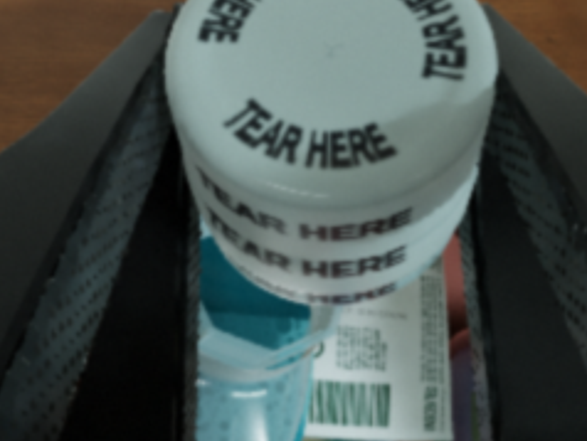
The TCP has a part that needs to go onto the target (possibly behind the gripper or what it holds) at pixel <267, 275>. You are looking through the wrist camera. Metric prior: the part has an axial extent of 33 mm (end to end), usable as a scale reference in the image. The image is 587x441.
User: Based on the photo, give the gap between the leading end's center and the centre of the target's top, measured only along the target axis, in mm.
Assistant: 25 mm
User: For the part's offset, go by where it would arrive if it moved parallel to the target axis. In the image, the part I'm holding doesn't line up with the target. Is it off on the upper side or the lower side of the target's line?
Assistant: upper
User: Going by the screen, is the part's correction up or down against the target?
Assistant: The correction is down on the screen.
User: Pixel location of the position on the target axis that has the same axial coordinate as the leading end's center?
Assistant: (331, 218)
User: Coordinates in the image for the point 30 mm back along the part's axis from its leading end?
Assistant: (330, 62)
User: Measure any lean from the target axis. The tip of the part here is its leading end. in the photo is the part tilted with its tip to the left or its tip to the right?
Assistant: right
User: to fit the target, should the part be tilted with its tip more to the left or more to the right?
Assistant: left
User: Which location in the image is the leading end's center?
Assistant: (332, 188)
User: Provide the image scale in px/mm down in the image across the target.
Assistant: 6.3
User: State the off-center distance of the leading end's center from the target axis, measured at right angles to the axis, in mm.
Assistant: 4 mm
